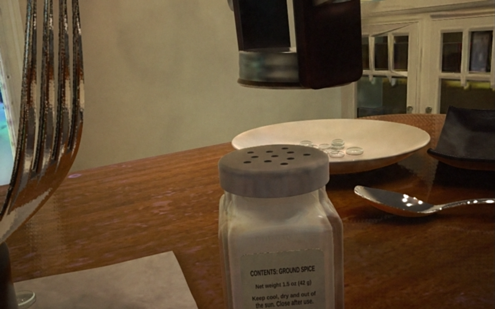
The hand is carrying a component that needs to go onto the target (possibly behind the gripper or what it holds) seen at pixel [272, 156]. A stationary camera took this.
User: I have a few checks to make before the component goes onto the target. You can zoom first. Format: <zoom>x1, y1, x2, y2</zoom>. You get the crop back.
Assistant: <zoom>120, 0, 410, 290</zoom>
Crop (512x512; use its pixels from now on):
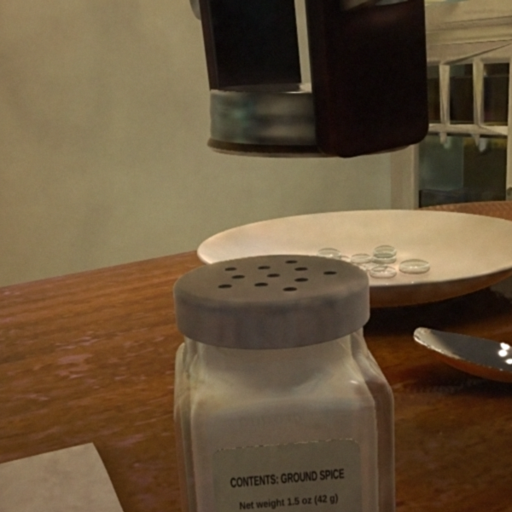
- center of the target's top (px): (269, 275)
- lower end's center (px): (307, 145)
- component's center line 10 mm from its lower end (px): (307, 98)
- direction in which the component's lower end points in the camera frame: [0.02, 0.97, 0.26]
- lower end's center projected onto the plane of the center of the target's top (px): (312, 256)
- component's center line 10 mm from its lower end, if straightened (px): (305, 98)
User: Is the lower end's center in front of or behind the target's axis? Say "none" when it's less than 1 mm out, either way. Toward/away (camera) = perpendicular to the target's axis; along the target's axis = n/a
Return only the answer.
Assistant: behind
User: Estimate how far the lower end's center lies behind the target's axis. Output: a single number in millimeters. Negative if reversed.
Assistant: 15.6
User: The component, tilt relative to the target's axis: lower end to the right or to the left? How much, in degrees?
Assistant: 2° left
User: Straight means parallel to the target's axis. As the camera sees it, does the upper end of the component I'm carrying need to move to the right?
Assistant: No
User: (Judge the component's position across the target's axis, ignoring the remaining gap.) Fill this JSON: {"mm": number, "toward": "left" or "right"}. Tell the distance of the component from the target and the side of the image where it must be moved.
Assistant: {"mm": 9.3, "toward": "left"}
